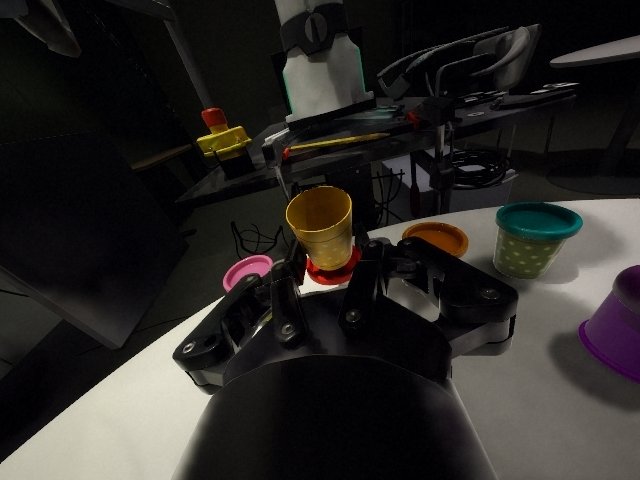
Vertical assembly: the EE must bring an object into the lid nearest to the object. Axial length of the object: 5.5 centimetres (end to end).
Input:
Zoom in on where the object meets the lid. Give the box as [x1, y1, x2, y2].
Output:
[270, 170, 420, 320]
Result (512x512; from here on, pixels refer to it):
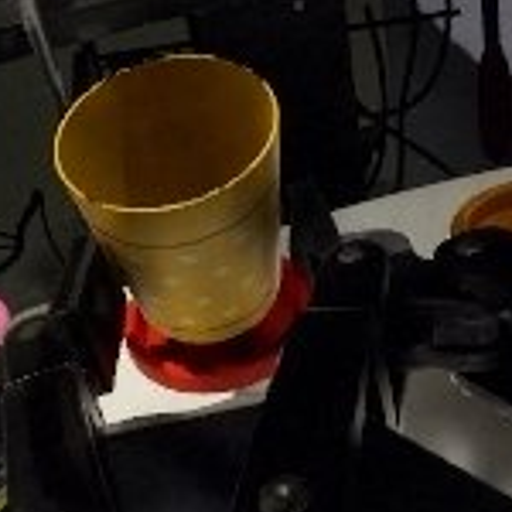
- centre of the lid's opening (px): (215, 304)
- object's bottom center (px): (208, 284)
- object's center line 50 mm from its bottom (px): (169, 144)
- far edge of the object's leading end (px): (194, 232)
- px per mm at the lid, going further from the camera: 2.4
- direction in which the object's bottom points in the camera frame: [0.20, 0.63, 0.75]
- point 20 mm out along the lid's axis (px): (199, 244)
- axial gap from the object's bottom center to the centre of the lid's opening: 0.0066 m
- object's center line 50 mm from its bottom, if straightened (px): (161, 111)
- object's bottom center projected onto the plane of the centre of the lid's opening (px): (213, 303)

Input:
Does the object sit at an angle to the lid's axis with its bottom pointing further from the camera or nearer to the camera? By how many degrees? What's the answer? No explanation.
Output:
further, 15°

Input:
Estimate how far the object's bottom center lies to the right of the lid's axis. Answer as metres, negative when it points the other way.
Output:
-0.0004

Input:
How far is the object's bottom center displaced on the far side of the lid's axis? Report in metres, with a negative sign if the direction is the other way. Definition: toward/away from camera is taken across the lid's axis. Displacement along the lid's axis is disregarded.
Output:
0.0006
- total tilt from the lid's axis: 15°
